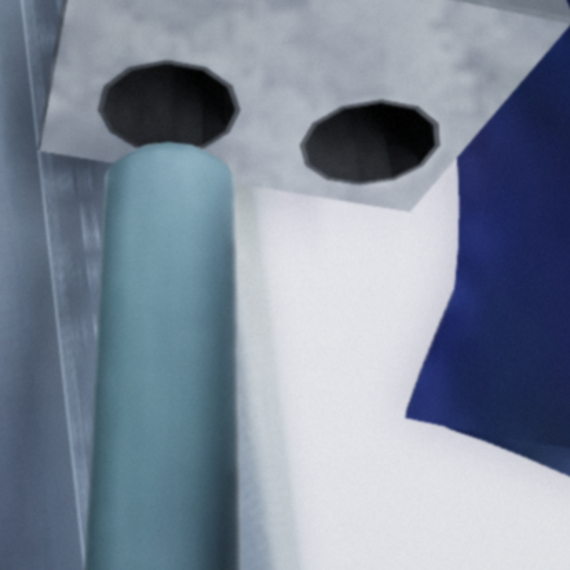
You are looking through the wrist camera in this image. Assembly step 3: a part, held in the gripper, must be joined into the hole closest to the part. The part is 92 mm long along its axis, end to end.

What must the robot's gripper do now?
Tilt the part's back end 16° to the near side, pivoting on its leading end. Shift the part 3.4 mm to the far side. Then guide it straight in.

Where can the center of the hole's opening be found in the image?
(168, 109)

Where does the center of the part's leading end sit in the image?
(170, 158)

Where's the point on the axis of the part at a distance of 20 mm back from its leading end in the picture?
(166, 301)

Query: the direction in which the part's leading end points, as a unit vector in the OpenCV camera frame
[0.04, -0.91, 0.41]

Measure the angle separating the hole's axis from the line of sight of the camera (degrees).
49

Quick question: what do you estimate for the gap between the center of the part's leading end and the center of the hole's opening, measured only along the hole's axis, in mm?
12.0

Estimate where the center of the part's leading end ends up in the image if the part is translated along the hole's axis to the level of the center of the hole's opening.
(172, 94)

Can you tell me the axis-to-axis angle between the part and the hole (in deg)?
16
